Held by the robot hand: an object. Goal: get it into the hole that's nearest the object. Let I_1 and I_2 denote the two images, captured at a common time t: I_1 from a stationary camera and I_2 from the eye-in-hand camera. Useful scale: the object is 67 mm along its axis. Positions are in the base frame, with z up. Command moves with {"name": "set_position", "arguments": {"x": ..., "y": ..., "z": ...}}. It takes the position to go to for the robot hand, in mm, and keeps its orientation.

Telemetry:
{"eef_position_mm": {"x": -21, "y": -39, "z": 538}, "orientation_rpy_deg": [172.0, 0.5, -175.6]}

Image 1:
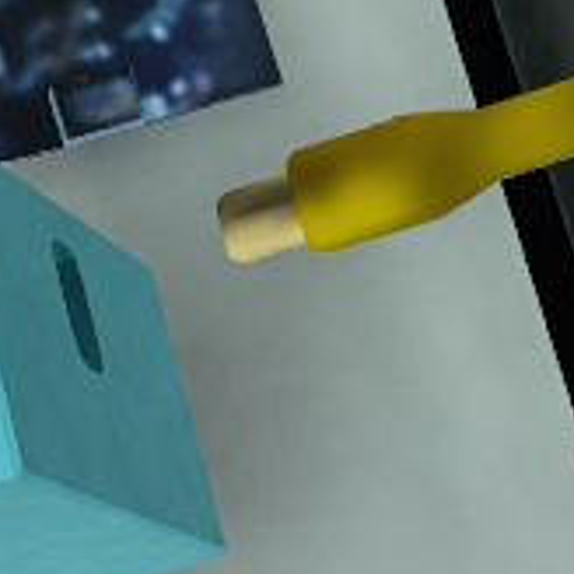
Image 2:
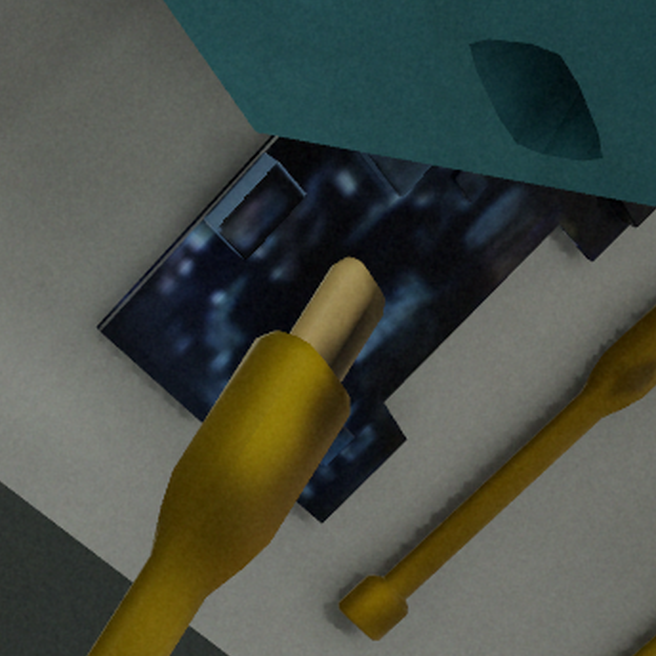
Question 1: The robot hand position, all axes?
{"x": -21, "y": -39, "z": 538}
